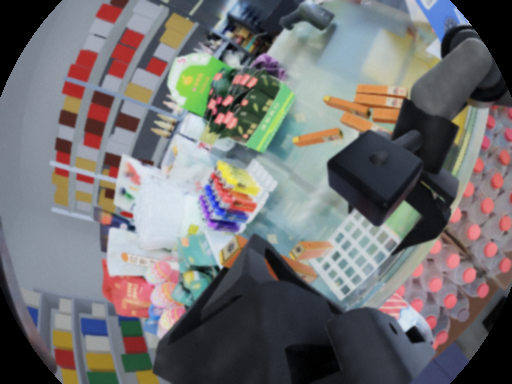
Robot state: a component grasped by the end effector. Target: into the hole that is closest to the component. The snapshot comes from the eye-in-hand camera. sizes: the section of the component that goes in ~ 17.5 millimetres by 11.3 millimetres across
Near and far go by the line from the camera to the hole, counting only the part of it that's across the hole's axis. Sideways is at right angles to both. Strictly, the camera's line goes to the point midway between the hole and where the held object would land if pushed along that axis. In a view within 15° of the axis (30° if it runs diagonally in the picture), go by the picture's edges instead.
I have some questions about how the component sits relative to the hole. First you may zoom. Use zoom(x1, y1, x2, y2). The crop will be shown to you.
zoom(240, 210, 390, 360)
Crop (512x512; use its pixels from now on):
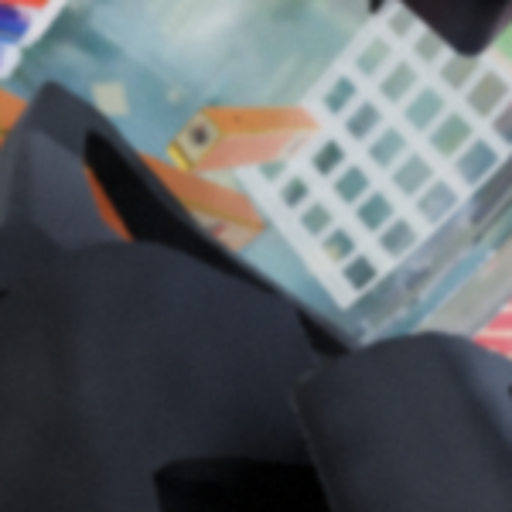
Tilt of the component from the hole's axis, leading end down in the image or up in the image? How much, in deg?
Down, 18 degrees
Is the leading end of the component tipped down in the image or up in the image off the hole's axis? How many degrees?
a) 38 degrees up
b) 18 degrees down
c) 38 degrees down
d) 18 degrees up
b
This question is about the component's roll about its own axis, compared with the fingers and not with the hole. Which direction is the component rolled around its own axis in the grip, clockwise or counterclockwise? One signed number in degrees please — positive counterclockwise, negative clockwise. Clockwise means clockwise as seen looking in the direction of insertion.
-1
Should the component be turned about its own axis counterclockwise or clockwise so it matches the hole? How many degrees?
Counterclockwise, 1 degree
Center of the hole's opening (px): (341, 187)
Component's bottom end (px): (230, 232)
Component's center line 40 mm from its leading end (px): (124, 198)
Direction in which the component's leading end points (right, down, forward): [0.72, 0.48, 0.49]
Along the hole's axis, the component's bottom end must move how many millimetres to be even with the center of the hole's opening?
Can't tell exactly at this size: about 62 to 87 mm. A closer look would settle it.
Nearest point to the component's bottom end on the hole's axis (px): (224, 222)
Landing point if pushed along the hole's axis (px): (346, 194)
